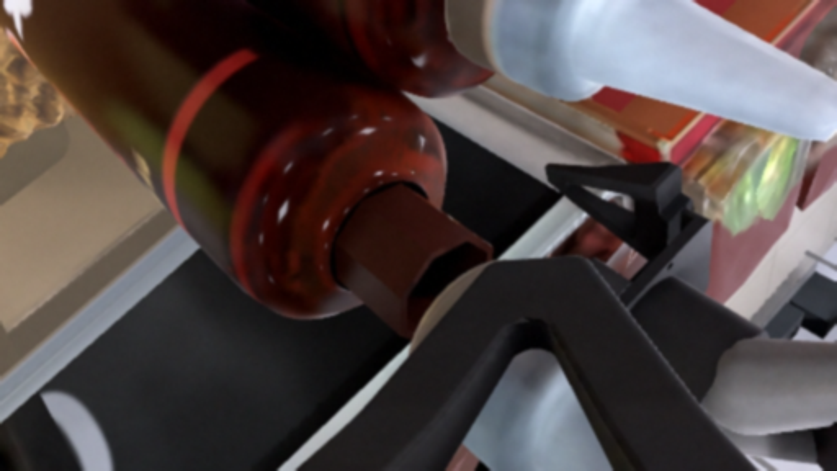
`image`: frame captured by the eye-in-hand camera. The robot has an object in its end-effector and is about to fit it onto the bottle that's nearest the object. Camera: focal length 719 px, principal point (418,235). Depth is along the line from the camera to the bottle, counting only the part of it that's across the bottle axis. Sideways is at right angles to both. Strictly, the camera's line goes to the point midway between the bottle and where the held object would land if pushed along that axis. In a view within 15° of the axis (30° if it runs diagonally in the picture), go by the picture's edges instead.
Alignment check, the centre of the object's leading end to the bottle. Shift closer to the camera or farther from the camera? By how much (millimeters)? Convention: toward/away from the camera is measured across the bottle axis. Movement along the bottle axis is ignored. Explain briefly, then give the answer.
Leading end at (477,336), bottle at (447,290)
Gap along the axis ≈ 11.0 mm
Pushed straight on, it lands at (432,298)
Its miss has a component of 7.1 px closer to the camera
Scale that way ≈ 3.11 px/mm
Offset = 7.1 / 3.11 = 2.3 mm
=> 2.3 mm farther
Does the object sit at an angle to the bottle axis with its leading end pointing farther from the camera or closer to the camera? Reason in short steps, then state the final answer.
If it were straight, the object would be seen about 62° from end-on
It's seen about 53° from end-on
Its rear end leans 62 - 53 = 9° closer to the camera, so its leading end points farther from the camera
=> farther
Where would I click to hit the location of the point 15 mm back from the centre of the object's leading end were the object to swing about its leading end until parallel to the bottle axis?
(547,394)
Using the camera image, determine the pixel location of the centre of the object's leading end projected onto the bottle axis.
(492,327)
